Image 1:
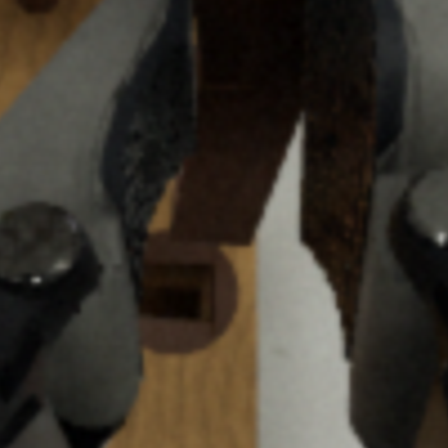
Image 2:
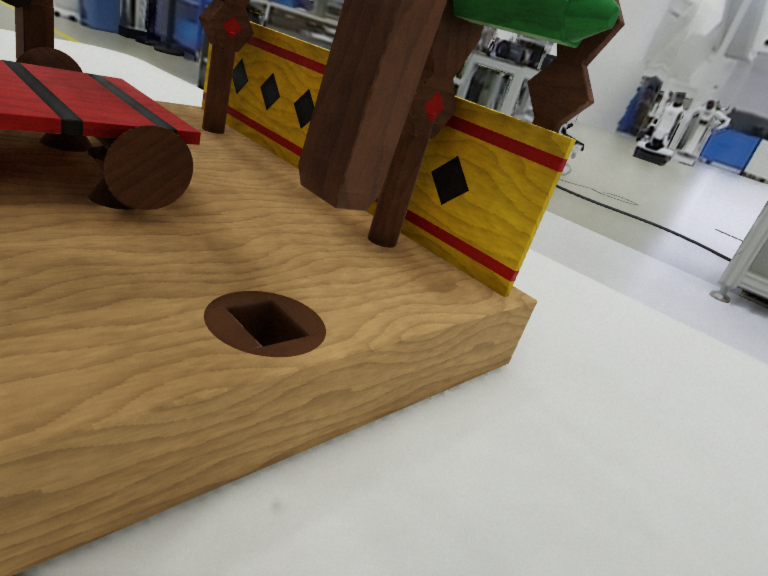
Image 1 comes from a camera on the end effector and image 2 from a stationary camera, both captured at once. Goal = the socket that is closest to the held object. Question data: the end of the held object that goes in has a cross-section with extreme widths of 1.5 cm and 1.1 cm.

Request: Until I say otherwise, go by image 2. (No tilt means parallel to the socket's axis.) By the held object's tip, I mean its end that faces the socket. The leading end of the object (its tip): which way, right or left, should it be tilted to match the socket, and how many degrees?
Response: Right, 4°

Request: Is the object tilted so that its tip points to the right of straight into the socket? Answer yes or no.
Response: no

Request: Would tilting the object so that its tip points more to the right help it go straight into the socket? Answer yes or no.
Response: yes

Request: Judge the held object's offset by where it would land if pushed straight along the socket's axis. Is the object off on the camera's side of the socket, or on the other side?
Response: the other side

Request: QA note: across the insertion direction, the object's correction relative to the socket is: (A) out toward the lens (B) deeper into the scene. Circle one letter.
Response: A

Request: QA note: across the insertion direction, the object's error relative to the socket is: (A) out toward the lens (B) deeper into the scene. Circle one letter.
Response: B

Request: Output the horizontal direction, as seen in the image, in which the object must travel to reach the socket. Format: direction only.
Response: left

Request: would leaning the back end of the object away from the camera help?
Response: no
